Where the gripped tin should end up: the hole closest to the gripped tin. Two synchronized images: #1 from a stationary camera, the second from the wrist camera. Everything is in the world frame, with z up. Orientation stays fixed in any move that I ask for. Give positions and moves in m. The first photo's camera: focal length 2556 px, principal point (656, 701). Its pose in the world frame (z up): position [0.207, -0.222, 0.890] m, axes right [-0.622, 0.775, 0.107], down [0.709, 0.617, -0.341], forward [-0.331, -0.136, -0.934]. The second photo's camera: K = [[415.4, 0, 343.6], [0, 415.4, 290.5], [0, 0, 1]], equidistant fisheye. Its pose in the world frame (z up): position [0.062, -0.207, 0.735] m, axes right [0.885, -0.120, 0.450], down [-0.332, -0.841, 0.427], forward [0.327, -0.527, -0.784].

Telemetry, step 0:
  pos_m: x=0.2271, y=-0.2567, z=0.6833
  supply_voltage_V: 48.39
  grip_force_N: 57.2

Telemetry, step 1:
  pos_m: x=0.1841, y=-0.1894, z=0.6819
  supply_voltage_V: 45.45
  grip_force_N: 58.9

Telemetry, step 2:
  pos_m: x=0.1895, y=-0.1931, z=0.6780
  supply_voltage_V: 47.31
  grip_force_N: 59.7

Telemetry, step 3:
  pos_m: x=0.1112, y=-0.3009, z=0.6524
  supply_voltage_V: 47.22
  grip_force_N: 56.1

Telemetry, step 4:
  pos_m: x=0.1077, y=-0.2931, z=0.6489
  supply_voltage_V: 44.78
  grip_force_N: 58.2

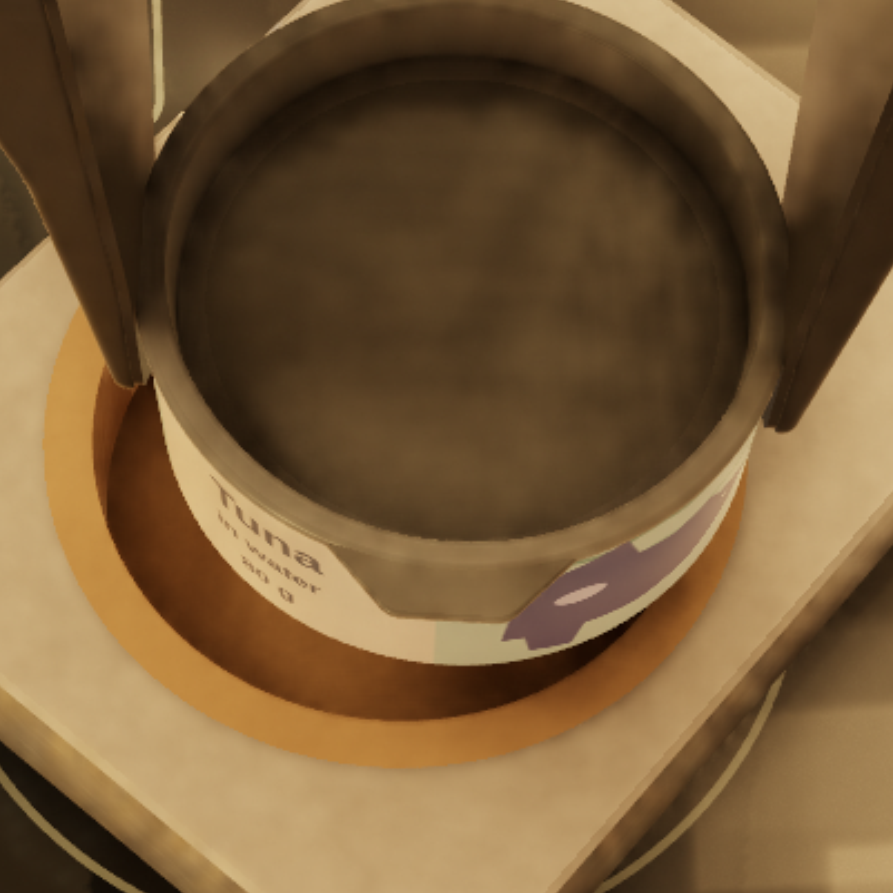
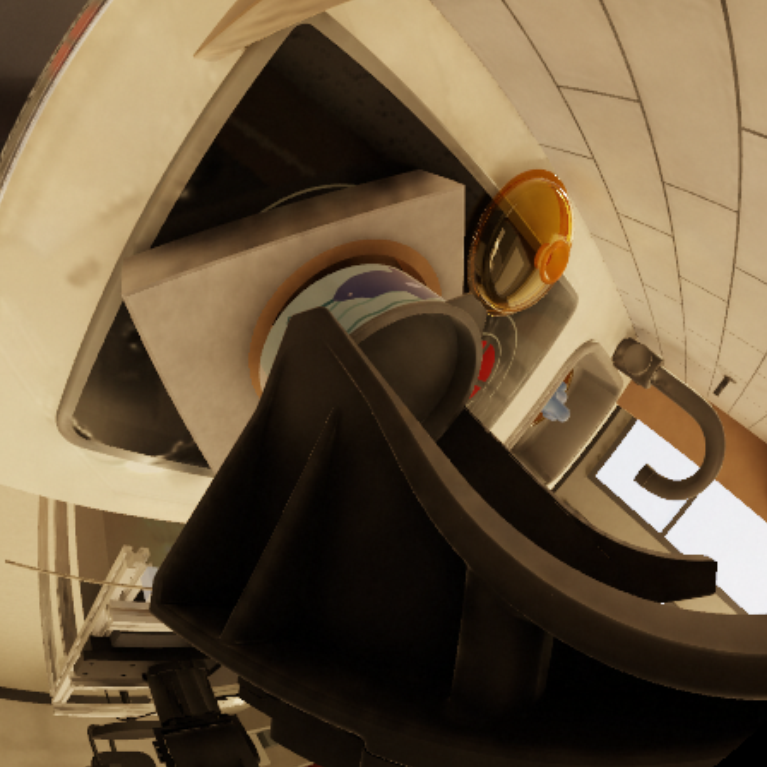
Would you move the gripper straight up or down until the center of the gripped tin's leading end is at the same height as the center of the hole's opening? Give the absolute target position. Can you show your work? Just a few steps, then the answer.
Now at x=0.1077, y=-0.2931, z=0.6489
Move by x=0.0000, y=0.0000, z=-0.0084
x: 0.1077 + 0.0000 = 0.1077
y: -0.2931 + 0.0000 = -0.2931
z: 0.6489 - 0.0084 = 0.6405
So: x=0.1077, y=-0.2931, z=0.6405
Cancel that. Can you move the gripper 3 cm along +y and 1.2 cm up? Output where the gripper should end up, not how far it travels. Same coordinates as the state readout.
x=0.1077, y=-0.2631, z=0.6609
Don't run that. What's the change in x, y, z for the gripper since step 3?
x=-0.0035, y=0.0078, z=-0.0035
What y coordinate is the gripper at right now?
-0.2931
